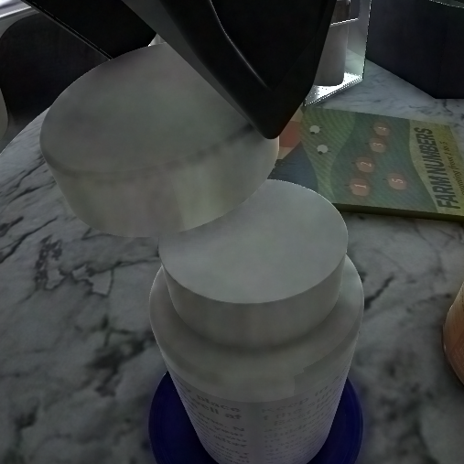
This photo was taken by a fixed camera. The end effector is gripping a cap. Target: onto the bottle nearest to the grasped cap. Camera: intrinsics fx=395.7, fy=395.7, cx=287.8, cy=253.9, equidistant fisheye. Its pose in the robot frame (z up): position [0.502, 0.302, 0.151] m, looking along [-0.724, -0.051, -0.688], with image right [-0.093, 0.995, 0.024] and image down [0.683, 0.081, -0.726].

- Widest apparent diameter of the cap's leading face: 220 px
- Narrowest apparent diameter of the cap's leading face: 139 px
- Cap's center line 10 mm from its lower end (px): (158, 112)
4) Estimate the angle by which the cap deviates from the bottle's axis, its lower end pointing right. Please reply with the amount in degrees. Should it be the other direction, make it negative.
3.6
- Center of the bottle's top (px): (252, 229)
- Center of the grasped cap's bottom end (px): (168, 151)
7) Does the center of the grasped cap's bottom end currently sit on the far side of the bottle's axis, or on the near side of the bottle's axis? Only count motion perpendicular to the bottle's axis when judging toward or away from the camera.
Far side
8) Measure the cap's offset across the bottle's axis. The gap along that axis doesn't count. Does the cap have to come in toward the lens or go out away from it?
in
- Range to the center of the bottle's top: 8.3 cm
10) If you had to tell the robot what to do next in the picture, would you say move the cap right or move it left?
I'd say move it right.
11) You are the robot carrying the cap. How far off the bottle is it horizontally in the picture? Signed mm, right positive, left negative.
-15.8 mm
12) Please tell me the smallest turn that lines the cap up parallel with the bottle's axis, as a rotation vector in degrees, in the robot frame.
[0, -12, 0]
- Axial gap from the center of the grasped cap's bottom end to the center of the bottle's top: 14.6 mm
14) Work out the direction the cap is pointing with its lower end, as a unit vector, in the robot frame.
[-0.20, 0.00, -0.98]
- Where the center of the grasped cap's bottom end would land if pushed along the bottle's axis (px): (177, 206)
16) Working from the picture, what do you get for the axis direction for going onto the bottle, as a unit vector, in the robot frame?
[0.00, 0.00, -1.00]
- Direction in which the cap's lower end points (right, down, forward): [-0.01, 0.57, 0.82]
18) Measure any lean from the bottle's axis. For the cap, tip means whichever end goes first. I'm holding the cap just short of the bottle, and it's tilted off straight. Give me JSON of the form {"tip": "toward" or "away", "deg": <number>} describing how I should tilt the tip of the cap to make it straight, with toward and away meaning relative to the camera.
{"tip": "toward", "deg": 11.2}
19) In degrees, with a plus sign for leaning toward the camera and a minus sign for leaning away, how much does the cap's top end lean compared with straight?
+11.2°
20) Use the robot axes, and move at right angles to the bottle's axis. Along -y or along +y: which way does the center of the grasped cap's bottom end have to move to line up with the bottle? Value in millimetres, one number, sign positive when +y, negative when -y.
18.6
